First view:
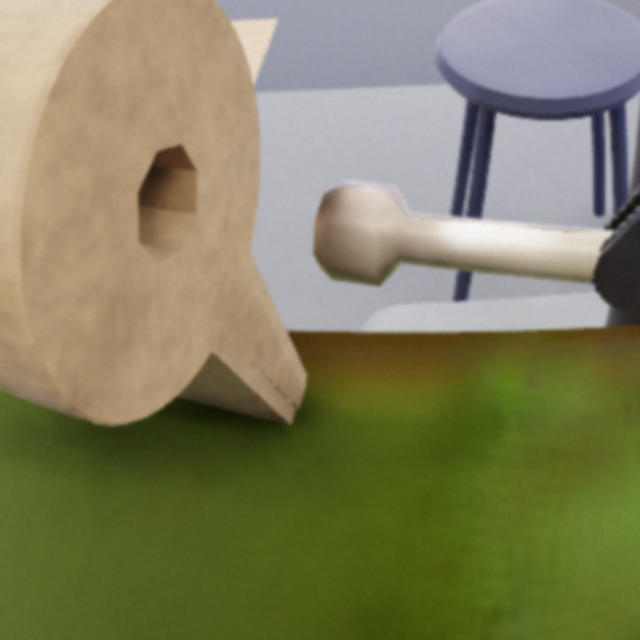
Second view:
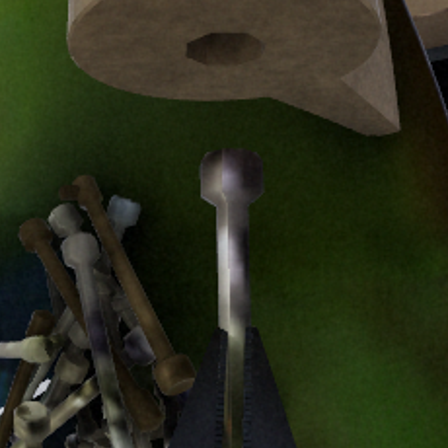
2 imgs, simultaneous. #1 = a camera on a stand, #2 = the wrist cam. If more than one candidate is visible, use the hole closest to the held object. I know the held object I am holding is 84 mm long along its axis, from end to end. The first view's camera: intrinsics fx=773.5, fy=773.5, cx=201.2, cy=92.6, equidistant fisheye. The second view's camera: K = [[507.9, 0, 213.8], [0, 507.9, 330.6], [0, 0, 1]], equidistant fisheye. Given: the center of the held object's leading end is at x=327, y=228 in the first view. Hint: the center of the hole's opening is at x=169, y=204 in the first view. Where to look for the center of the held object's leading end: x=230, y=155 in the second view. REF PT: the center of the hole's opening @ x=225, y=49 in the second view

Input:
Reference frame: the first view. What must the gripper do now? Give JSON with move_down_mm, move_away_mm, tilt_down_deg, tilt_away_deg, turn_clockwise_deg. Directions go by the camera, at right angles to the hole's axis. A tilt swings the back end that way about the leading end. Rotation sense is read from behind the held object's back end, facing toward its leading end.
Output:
{"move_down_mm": -0.2, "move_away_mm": -0.1, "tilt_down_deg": 0, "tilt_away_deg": 1, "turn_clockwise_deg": 0}
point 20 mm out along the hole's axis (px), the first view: x=325, y=225
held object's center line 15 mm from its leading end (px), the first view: x=460, y=243
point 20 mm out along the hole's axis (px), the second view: x=230, y=153
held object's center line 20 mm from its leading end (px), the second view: x=233, y=270
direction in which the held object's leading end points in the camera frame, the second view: [-0.02, -1.00, -0.09]
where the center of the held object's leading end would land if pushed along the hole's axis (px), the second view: x=225, y=50
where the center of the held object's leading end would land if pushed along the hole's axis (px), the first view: x=169, y=206
